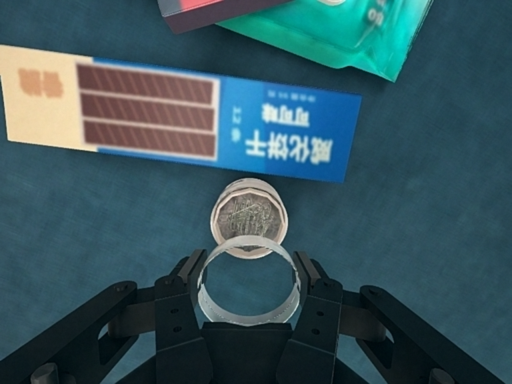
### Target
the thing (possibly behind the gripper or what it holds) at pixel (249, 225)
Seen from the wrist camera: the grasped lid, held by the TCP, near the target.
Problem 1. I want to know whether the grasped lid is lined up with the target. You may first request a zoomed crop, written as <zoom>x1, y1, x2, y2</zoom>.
<zoom>110, 150, 340, 380</zoom>
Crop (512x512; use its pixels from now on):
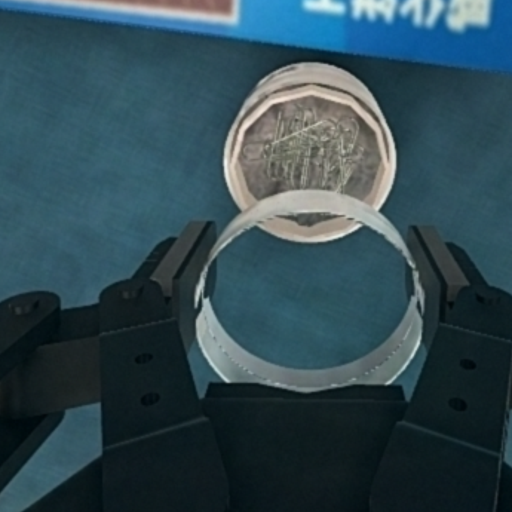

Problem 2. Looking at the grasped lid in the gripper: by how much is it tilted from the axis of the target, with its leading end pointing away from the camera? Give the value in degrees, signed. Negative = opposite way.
-2

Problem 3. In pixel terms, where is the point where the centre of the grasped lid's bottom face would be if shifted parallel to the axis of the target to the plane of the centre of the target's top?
(310, 236)

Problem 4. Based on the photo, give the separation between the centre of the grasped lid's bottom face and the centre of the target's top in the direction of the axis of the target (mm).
26.7

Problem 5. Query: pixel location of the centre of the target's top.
(310, 168)

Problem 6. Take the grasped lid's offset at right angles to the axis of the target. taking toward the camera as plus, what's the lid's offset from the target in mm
-23.6 mm

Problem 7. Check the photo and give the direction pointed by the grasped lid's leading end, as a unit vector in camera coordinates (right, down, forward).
[-0.02, -0.25, 0.97]

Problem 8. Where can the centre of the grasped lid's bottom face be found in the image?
(310, 284)

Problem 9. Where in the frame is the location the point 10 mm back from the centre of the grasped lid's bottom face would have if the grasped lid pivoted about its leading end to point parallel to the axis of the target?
(310, 306)

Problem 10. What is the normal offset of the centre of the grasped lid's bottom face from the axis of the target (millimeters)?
23.6
